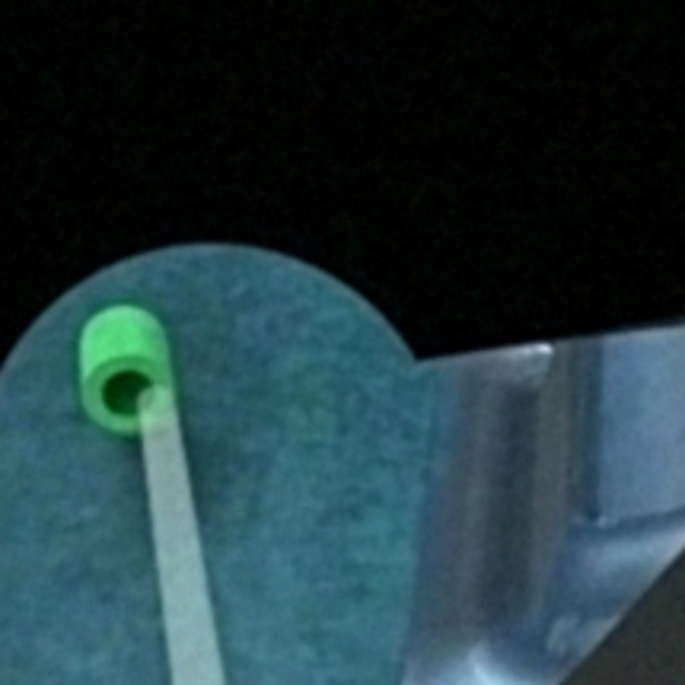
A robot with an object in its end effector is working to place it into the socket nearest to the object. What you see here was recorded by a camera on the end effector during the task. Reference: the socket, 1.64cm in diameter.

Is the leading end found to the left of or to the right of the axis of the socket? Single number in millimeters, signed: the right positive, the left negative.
8.0

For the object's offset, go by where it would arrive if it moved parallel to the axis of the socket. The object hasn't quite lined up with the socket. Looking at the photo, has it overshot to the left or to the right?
It has overshot to the right.

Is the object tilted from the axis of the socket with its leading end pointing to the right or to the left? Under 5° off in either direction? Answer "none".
none

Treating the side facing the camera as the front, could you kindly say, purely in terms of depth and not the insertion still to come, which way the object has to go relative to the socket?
Toward the front
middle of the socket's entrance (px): (128, 393)
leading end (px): (156, 401)
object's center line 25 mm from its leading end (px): (163, 450)
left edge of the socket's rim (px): (101, 397)
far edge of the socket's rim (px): (131, 416)
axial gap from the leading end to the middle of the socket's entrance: 1.5 mm
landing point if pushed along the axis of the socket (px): (156, 398)
